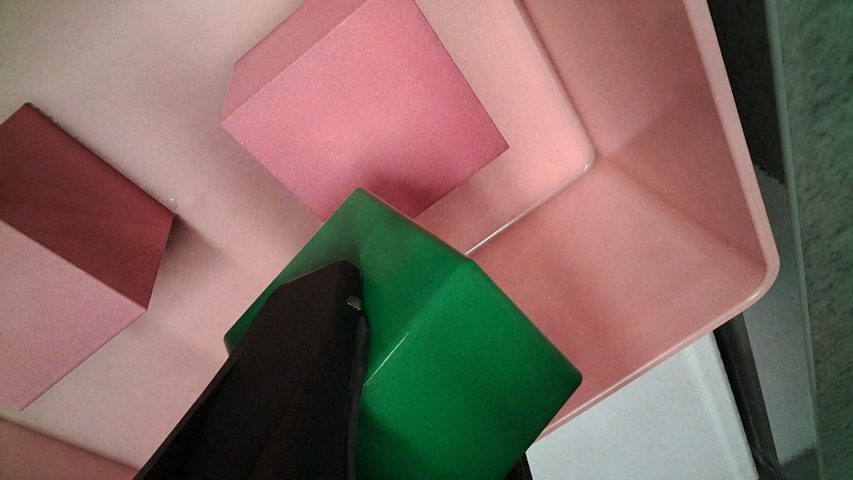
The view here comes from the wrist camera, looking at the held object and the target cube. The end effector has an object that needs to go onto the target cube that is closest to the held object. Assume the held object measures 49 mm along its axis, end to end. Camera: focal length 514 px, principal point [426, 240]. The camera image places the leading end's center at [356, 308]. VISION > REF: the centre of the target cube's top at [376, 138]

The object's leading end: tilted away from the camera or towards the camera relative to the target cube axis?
away
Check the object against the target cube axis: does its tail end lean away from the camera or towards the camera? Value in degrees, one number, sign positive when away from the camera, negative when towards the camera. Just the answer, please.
-7
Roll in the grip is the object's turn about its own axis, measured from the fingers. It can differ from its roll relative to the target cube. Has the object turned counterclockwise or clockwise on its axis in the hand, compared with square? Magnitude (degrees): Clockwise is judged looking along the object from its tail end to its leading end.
1 deg counterclockwise
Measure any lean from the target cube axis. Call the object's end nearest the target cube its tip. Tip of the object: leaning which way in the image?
Left
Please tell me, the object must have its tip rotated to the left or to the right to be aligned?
To the right.
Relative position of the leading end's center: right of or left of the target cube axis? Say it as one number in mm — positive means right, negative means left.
-18.7
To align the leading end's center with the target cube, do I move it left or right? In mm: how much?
18.7 mm right
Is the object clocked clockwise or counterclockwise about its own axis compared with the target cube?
counterclockwise
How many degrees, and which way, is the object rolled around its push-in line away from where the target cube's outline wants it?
2° counterclockwise.
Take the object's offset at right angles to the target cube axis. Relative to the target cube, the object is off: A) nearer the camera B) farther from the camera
B
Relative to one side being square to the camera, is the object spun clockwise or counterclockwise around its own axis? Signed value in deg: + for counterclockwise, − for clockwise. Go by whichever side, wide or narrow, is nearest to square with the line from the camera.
10
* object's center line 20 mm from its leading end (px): [389, 347]
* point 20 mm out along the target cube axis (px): [390, 169]
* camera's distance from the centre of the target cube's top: 14.9 cm
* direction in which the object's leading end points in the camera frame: [-0.50, -0.35, 0.80]
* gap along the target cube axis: 33.1 mm
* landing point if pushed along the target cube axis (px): [341, 239]
